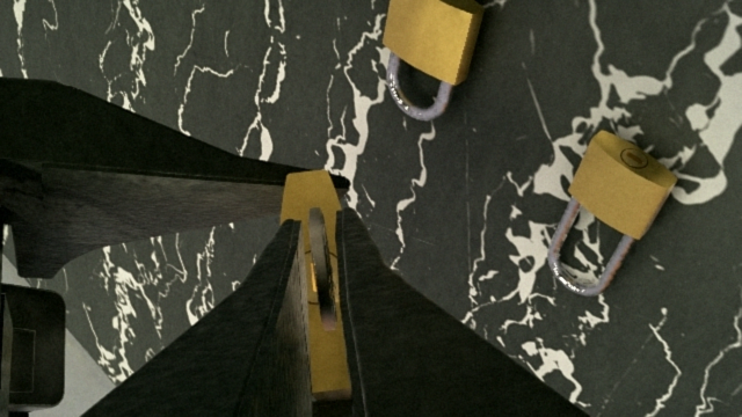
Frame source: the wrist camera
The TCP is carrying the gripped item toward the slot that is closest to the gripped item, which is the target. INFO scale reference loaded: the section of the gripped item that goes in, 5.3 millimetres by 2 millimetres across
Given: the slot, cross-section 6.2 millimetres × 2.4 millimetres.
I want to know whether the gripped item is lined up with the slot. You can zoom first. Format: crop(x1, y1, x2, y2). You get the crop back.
crop(240, 200, 420, 380)
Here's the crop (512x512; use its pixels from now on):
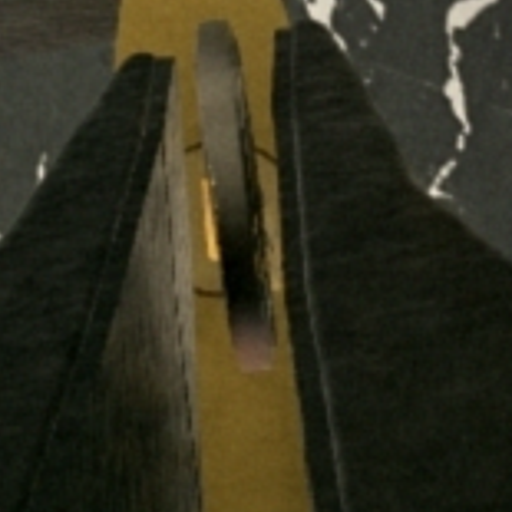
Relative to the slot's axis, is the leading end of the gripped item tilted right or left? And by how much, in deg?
left, 1°
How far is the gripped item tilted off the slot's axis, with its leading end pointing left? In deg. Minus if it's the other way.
1
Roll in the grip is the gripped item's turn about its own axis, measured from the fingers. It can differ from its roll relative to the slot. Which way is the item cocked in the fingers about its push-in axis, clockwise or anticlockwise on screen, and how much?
anticlockwise, 5°
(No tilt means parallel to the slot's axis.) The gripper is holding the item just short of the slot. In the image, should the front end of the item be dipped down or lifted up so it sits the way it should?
down
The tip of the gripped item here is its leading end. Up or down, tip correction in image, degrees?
Down 6°
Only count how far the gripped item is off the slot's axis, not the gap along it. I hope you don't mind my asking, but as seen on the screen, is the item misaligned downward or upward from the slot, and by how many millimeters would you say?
Downward, 5.8 mm
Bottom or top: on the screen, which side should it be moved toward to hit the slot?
top
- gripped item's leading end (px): (266, 264)
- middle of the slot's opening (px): (221, 217)
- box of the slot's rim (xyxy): [200, 174, 241, 261]
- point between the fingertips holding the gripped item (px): (259, 268)
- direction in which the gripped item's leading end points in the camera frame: [0.01, 0.20, 0.98]
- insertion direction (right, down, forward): [0.02, 0.30, 0.95]
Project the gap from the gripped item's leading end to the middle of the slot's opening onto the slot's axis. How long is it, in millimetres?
Unclear from nearly end-on: probably 0 to 16 mm. A look from the side would settle it.
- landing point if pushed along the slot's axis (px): (275, 295)
